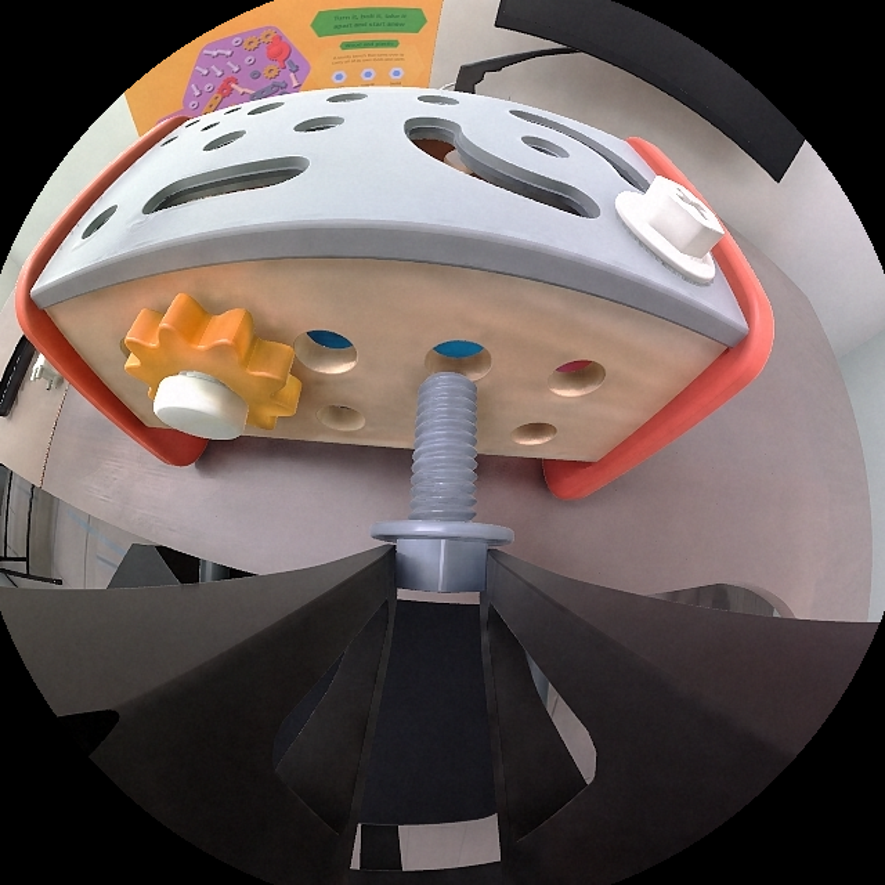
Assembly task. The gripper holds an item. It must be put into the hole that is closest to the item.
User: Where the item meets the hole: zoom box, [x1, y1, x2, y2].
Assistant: [240, 240, 610, 610]
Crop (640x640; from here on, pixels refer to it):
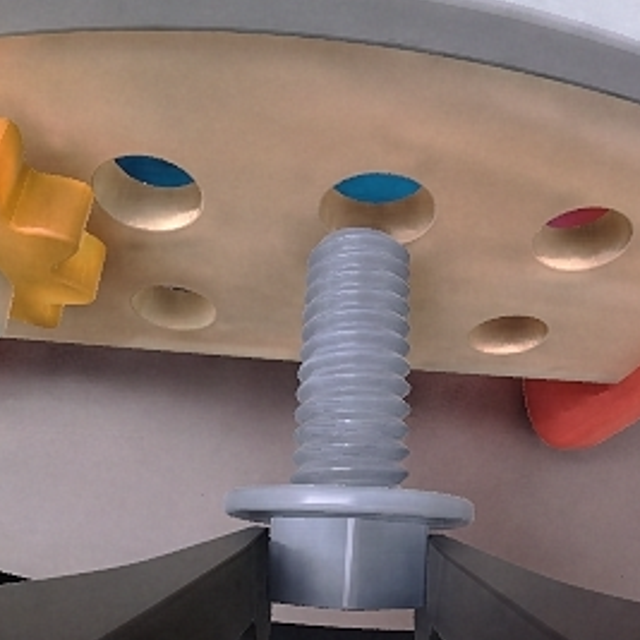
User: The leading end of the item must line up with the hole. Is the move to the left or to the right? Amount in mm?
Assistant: 2.3 mm right
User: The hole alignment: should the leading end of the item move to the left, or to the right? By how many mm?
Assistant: 2.3 mm right
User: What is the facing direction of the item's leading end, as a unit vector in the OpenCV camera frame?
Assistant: [0.04, -0.93, 0.37]
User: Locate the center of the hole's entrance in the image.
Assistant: [377, 212]
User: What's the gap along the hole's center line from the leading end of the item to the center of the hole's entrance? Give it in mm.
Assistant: 2.5 mm
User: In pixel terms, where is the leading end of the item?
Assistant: [362, 249]
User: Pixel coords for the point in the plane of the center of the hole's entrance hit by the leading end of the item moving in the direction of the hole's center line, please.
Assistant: [362, 237]
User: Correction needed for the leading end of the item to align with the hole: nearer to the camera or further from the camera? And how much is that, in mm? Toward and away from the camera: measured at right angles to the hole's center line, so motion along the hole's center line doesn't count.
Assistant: 6.1 mm nearer
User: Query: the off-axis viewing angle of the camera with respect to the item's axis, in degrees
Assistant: 58.0
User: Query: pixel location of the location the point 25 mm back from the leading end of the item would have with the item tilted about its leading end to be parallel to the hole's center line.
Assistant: [361, 399]
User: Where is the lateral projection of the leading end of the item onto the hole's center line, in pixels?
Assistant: [377, 225]
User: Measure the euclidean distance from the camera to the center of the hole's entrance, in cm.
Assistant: 8.5 cm
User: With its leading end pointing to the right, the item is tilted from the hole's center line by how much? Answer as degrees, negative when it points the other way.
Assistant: 1.6
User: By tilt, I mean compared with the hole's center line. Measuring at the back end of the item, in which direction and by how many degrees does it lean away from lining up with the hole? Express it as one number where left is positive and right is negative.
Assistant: +1.6°
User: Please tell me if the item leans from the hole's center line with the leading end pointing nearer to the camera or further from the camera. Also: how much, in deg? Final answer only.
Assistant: 4.6 degrees nearer
